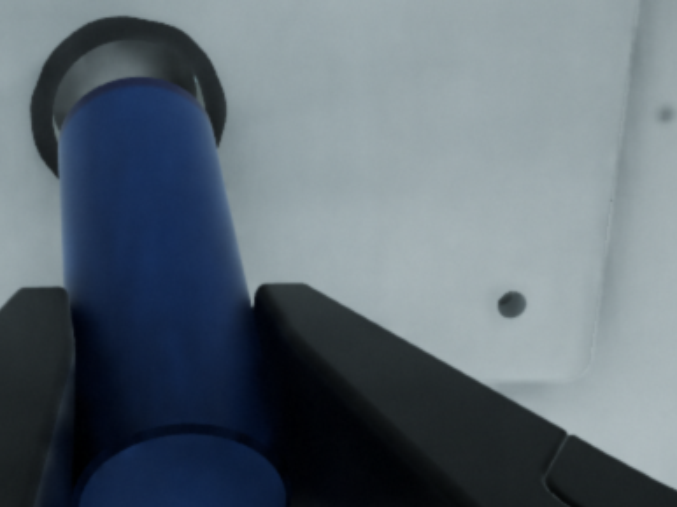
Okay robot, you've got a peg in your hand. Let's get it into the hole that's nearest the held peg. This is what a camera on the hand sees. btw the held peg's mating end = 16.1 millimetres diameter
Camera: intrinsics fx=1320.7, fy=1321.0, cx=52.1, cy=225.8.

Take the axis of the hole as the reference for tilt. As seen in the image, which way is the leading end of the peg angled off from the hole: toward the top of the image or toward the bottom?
top

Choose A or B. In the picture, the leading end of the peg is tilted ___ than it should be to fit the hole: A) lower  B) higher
B

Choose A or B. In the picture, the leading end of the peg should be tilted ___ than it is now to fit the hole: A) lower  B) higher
A
